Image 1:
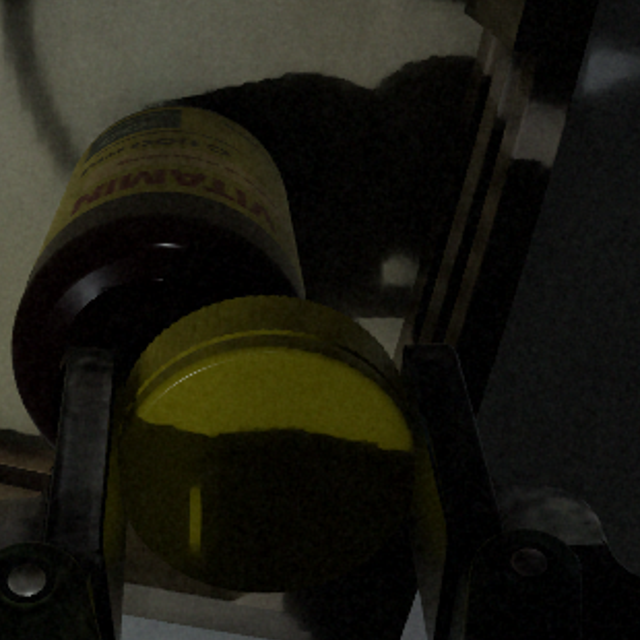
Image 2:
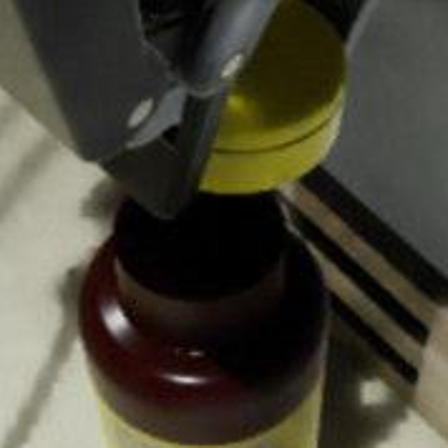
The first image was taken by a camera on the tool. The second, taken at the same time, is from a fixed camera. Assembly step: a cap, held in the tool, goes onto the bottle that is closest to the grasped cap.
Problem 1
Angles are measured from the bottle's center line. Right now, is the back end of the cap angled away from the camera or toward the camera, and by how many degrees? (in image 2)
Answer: Toward the camera, 3 degrees
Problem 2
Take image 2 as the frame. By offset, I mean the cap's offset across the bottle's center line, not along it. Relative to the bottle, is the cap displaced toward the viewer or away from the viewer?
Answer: Away from the viewer
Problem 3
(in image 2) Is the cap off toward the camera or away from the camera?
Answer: away from the camera
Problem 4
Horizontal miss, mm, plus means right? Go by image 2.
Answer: 5.8 mm
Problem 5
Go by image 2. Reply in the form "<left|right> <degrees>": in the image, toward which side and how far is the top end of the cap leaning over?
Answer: right 4
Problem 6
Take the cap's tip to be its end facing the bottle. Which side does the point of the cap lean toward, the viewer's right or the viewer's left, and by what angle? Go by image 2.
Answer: The viewer's left, 4°
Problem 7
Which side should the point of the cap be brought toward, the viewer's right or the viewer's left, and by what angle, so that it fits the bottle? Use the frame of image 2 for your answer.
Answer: The viewer's right, 4°
